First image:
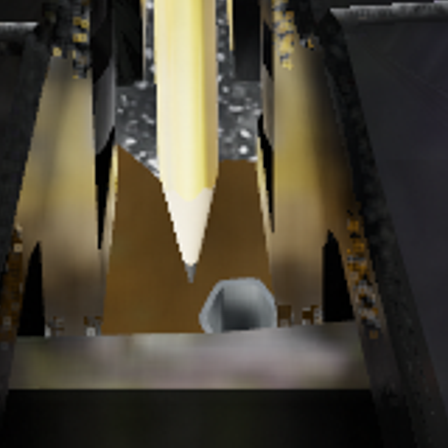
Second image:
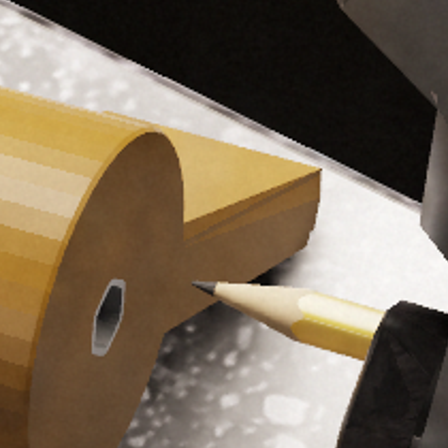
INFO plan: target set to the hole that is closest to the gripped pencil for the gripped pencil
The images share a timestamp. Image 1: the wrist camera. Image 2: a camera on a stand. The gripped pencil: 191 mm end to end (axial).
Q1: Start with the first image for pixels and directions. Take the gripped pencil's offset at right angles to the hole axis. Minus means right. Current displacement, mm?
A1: 6.3 mm

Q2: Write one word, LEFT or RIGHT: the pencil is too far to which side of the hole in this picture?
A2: LEFT

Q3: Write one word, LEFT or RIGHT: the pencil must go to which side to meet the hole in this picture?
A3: RIGHT

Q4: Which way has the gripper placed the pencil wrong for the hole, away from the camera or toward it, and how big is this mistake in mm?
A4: Toward the camera, 3.4 mm.

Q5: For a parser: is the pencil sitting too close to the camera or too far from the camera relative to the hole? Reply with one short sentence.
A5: It is too close to the camera.
